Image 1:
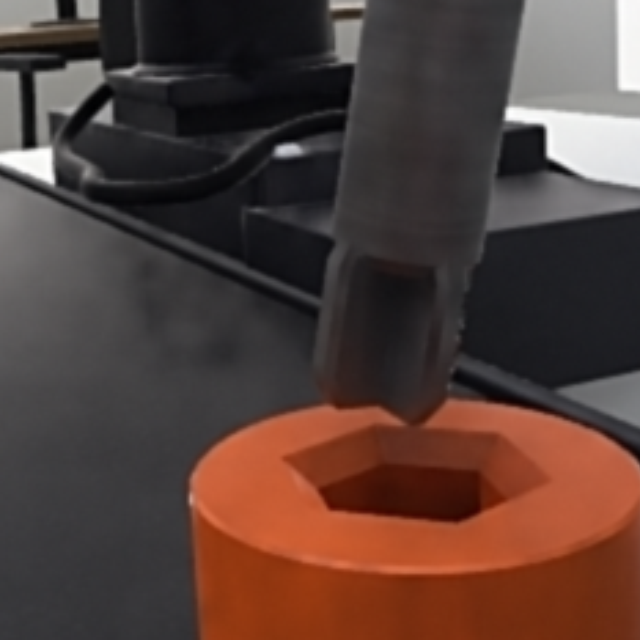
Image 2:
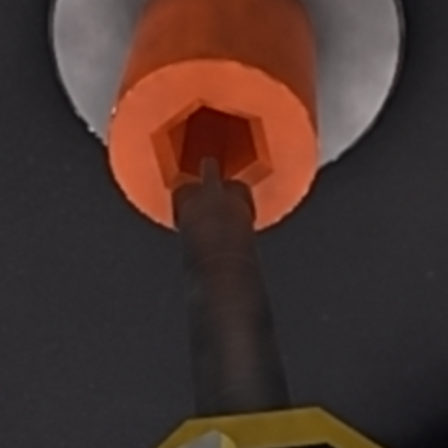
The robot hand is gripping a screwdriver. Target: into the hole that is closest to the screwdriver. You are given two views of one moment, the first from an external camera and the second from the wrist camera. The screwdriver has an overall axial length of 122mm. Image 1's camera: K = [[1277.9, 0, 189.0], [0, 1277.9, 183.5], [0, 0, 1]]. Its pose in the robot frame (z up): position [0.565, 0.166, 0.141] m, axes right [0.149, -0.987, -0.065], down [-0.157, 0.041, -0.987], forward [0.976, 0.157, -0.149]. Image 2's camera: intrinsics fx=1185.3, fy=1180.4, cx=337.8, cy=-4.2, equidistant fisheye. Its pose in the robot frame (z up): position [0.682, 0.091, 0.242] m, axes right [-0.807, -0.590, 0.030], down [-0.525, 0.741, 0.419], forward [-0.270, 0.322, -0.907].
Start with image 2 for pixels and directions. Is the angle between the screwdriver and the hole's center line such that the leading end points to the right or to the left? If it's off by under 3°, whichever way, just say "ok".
Left
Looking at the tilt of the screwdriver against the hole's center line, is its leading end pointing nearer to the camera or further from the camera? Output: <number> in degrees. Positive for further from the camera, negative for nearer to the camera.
9
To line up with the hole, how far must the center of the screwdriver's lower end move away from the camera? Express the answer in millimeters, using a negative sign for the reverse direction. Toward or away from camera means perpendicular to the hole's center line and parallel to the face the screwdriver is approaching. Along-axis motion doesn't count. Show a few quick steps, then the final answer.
Image 2: leading end at (210, 187), hole at (212, 153)
Image 1: leading end at (380, 402), hole at (411, 468)
Let g be the gap along the axis, d the offset away from image 2's camera, and s the offset to the right in image 2
s ≈ 0.3 mm
In image 2 it looks 4.4 mm out along the axis: 0.54 g + 0.84 d = 4.4
In image 1 it looks 4.0 mm out along the axis: 0.93 g - 0.17 d - 0.32 s = 4.0
Solving: g = 4.8 mm, d = 2.2 mm
=> -2.2
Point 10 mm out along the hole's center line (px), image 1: (405, 313)
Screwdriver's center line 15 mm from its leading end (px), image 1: (418, 164)
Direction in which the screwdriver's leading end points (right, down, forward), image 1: [-0.12, 0.97, 0.20]
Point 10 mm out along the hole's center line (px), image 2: (207, 196)
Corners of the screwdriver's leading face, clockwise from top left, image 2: (207, 149), (251, 183), (213, 223), (169, 190)
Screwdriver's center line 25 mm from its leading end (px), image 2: (224, 283)
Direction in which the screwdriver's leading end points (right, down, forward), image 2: [-0.16, -0.28, 0.95]
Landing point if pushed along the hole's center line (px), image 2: (212, 167)
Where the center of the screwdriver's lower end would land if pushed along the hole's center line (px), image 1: (383, 475)
